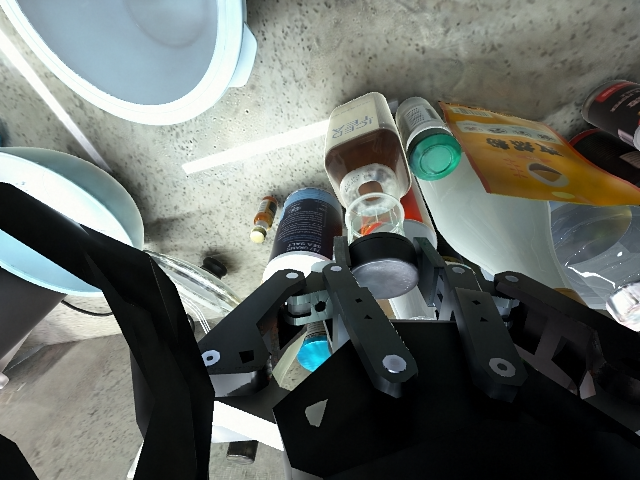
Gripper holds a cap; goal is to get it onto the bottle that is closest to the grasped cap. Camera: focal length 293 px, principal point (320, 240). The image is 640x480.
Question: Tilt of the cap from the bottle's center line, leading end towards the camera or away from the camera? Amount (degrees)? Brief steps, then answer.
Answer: If it were straight, the cap would be seen about 42° from end-on
It's seen about 51° from end-on
Its tail end leans 51 - 42 = 9° away from the camera, so its leading end points towards the camera
So: towards, 9 degrees
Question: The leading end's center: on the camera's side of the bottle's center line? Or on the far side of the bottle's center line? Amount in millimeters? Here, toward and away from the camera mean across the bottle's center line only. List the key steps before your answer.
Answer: Leading end at (379, 255), bottle at (377, 244)
Gap along the axis ≈ 10.0 mm
Pushed straight on, it lands at (377, 244)
Its miss has a component of 0.2 px towards the camera
Scale that way ≈ 1.28 px/mm
Offset = 0.2 / 1.28 = 0.2 mm
So: camera's side, 0.2 mm
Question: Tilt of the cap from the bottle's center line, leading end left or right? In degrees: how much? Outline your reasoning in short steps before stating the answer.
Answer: Leading end at (379, 255)
10 mm back along its center line: (381, 269)
If it were straight, that would be at (380, 267)
The difference has a component of 0.2 px right
At about 1.87 px/mm, that's 0.2 / 1.87 = 0.1 mm
Its tail end leans asin(0.1 / 10) = 1° that way, so its leading end points left
So: left, 1 degree
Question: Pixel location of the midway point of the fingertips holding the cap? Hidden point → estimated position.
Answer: (377, 252)
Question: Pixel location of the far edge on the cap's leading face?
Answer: (381, 275)
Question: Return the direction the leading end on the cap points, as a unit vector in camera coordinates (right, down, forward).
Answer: [0.03, -0.73, 0.68]
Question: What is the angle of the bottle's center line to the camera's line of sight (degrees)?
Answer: 40 degrees
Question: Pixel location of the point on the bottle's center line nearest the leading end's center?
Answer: (378, 255)
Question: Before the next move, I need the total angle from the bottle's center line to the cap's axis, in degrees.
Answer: 8 degrees
